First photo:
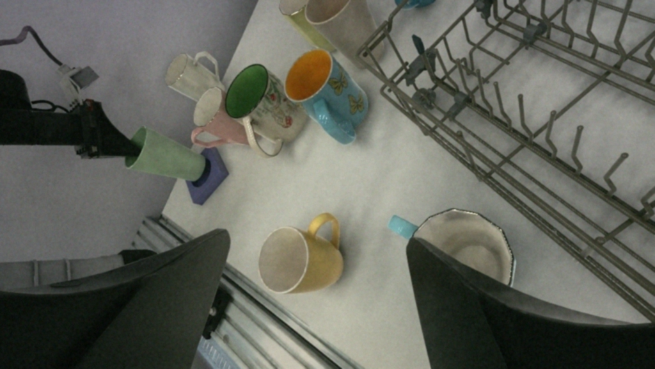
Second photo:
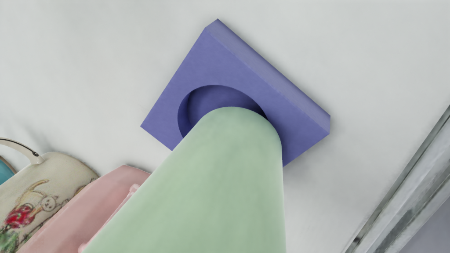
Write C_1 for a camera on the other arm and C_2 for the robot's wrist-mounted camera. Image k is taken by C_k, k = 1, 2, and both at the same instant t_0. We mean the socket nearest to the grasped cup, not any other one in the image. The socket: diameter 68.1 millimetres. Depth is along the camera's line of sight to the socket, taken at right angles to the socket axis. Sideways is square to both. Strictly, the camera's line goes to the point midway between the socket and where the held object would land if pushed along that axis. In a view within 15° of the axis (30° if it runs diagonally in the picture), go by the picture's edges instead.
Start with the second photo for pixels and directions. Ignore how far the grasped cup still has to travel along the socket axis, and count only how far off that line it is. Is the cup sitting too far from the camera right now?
Yes

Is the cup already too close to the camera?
No

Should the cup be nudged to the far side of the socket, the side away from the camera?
No

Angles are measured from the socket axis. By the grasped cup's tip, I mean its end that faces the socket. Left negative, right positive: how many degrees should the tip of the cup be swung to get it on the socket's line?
3°

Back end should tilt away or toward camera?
away

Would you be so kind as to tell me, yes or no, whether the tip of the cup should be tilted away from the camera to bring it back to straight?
No

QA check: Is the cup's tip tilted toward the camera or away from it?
The tip is tilted 2° away from the camera.

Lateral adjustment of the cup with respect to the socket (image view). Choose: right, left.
Left

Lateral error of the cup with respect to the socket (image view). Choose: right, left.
Right

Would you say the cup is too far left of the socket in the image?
No
